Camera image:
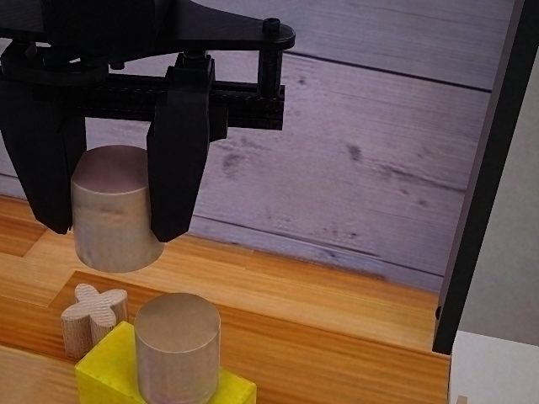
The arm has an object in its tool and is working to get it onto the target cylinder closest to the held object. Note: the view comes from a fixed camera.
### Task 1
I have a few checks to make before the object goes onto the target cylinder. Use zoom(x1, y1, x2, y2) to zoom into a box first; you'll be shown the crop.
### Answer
zoom(0, 84, 320, 404)
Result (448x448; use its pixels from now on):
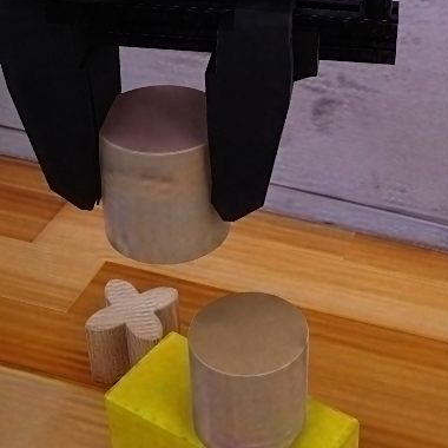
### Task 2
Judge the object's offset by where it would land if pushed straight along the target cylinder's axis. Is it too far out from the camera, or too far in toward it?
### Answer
Too far out from the camera, 16 mm.
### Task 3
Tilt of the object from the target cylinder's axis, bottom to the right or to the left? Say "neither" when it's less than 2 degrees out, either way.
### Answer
neither
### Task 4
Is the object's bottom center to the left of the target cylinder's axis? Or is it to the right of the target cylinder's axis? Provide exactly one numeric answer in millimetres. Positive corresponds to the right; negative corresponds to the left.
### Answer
-18
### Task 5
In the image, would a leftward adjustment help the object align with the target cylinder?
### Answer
No
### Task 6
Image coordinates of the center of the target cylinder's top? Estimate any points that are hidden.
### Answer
(248, 331)
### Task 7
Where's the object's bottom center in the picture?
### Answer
(168, 226)
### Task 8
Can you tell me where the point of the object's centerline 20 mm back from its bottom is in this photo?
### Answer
(164, 156)
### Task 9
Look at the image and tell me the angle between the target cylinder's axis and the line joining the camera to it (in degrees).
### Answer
46 degrees
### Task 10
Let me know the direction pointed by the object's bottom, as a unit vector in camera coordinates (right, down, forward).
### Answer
[-0.06, 0.82, 0.56]
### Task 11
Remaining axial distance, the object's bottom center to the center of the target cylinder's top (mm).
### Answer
20 mm
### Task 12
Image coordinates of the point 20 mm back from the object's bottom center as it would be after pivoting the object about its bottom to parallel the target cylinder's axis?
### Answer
(164, 157)
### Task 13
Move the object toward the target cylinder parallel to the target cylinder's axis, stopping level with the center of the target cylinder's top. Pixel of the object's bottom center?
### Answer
(173, 289)
